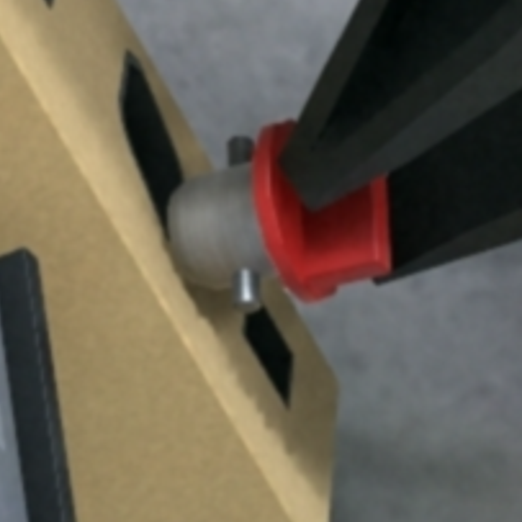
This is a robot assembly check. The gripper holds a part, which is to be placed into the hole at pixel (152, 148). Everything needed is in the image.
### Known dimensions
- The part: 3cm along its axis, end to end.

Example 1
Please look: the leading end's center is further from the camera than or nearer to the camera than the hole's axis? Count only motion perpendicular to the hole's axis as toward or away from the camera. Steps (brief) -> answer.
Leading end at [187, 236], hole at [152, 148]
Gap along the axis ≈ 1.9 mm
Pushed straight in, it lands at [175, 241]
Its miss has a component of 13.7 px nearer to the camera
Scale that way ≈ 2.06 px/mm
Offset = 13.7 / 2.06 = 6.7 mm
=> Nearer

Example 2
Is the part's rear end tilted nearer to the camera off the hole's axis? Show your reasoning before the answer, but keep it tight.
If it were straight, the part would be seen about 73° from end-on
It's seen about 68° from end-on
Its rear end leans 73 - 68 = 5° nearer to the camera, so its leading end points further from the camera
=> Yes

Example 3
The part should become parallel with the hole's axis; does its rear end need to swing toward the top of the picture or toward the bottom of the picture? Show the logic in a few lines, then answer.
Leading end at [187, 236]
30 mm back along its center line: [378, 192]
If it were straight, that would be at [373, 161]
The difference has a component of 30.5 px toward the bottom of the picture
At about 7.04 px/mm, that's 30.5 / 7.04 = 4.3 mm
Its rear end leans asin(4.3 / 30) = 8° that way, so its leading end points toward the top of the picture
=> Up
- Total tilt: 10°
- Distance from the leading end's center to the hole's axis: 15.2 mm
